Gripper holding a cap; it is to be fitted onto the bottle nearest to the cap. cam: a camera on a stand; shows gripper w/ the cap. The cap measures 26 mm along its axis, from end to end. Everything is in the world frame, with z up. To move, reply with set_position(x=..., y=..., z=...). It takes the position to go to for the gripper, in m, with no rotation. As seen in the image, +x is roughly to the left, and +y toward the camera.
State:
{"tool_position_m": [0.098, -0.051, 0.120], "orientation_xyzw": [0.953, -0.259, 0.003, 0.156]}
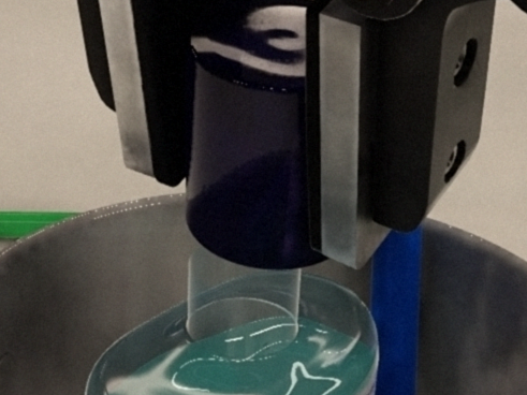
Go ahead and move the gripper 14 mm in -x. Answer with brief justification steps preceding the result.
Now at [0.098, -0.051, 0.120]
Move by [-0.014, 0.000, 0.000]
x: 0.098 - 0.014 = 0.084
y: -0.051 + 0.000 = -0.051
z: 0.120 + 0.000 = 0.120
=> set_position(x=0.084, y=-0.051, z=0.120)
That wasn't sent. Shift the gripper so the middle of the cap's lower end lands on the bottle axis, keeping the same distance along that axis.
set_position(x=0.101, y=-0.052, z=0.120)
